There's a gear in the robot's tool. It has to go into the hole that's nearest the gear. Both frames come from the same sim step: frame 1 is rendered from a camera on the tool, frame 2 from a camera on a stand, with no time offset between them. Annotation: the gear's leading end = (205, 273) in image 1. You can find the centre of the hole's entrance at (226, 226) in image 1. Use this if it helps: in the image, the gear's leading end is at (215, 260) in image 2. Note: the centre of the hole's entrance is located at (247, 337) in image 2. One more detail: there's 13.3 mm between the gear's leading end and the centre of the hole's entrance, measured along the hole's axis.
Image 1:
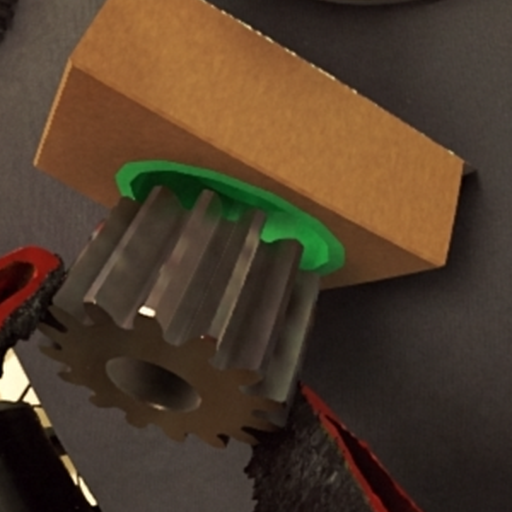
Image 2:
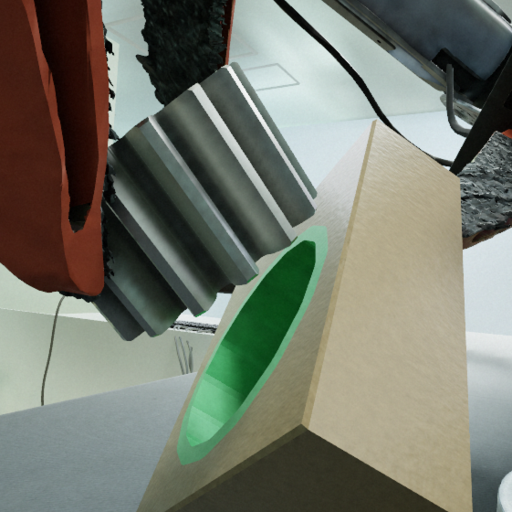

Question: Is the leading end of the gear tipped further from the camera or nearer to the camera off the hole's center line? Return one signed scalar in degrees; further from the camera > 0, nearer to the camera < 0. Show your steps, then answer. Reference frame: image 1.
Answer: If it were straight, the gear would be seen about 77° from end-on
It's seen about 53° from end-on
Its rear end leans 77 - 53 = 24° nearer to the camera, so its leading end points further from the camera
So: 24

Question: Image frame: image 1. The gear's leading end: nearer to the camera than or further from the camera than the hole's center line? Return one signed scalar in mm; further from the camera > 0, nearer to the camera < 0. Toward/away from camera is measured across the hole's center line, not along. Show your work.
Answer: Image 1: leading end at (205, 273), hole at (226, 226)
Image 2: leading end at (215, 260), hole at (247, 337)
Let g be the gap along the axis, d the offset away from image 1's camera, and s the offset to the right in image 1
s ≈ -0.3 mm
In image 1 it looks 9.3 mm out along the axis: 0.95 g + 0.32 d = 9.3
In image 2 it looks -8.7 mm across the axis (down is positive): 0.85 d + 0.53 s = -8.7
Solving: g = 13.2 mm, d = -10.0 mm
So: -10.0
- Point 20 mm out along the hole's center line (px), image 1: (189, 314)
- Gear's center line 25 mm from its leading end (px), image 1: (152, 385)
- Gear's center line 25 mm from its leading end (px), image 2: (128, 139)
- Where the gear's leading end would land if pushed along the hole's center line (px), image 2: (277, 299)
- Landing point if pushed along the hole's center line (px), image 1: (231, 210)
